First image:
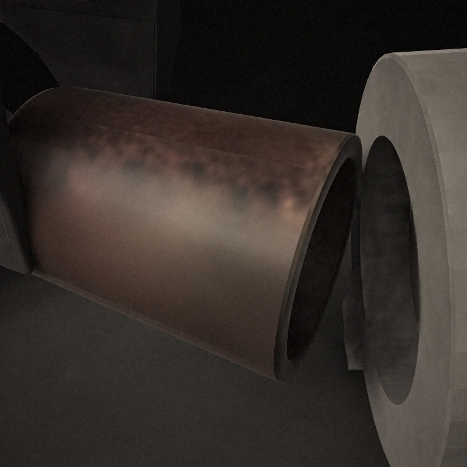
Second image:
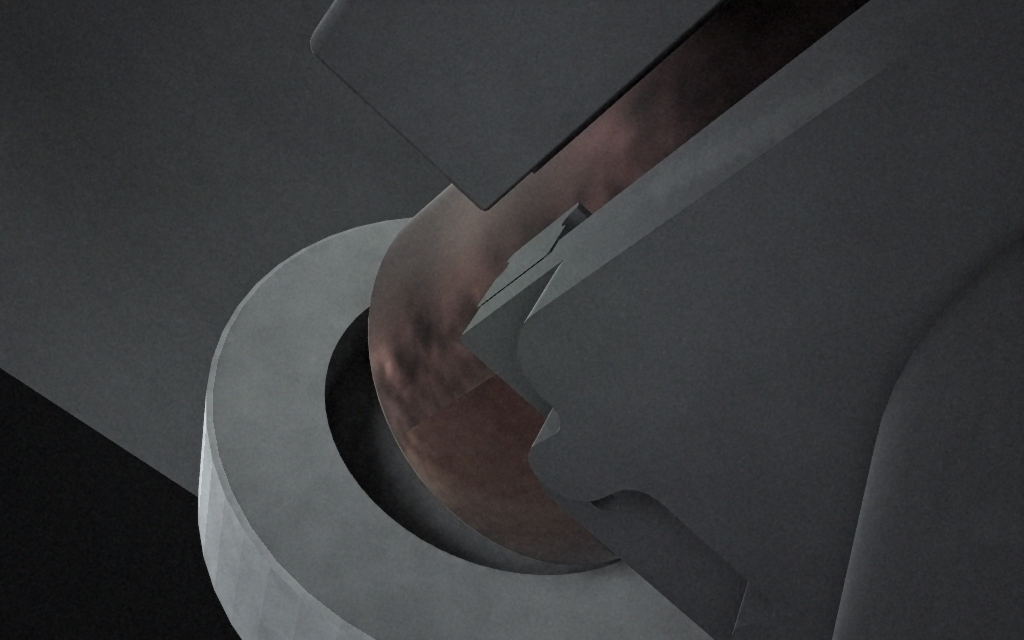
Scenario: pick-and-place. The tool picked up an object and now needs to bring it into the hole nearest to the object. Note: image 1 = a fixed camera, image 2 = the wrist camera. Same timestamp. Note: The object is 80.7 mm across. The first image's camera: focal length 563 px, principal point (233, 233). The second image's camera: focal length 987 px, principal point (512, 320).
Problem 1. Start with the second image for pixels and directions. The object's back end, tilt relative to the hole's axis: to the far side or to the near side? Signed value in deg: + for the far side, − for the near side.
-11
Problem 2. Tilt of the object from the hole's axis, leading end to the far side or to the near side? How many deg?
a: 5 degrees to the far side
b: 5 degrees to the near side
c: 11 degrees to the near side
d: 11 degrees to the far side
d
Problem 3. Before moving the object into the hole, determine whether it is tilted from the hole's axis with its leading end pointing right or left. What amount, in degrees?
Left, 22 degrees
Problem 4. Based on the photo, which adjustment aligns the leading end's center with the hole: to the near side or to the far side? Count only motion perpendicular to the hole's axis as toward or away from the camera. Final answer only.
Far side
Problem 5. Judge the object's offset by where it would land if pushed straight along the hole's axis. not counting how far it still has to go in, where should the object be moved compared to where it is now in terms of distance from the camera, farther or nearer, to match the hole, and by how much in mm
farther, 2.0 mm
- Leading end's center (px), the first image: (325, 260)
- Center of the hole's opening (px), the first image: (383, 268)
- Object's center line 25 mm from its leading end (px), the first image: (253, 239)
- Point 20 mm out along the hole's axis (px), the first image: (318, 271)
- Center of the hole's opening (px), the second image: (514, 407)
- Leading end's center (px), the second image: (548, 365)
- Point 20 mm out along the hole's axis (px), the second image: (540, 344)
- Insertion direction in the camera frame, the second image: [-0.26, 0.69, 0.67]
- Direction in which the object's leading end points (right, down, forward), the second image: [-0.53, 0.38, 0.76]
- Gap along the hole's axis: 17.5 mm
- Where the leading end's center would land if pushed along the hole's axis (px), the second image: (525, 419)
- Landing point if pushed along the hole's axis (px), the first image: (381, 258)
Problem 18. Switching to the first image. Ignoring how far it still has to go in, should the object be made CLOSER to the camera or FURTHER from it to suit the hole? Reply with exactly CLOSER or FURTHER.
CLOSER
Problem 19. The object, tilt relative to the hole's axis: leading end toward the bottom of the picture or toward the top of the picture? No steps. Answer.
Down
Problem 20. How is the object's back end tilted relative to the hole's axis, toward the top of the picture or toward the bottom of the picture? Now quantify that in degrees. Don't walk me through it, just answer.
Up, 19 degrees
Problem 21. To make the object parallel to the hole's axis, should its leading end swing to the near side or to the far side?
Far side
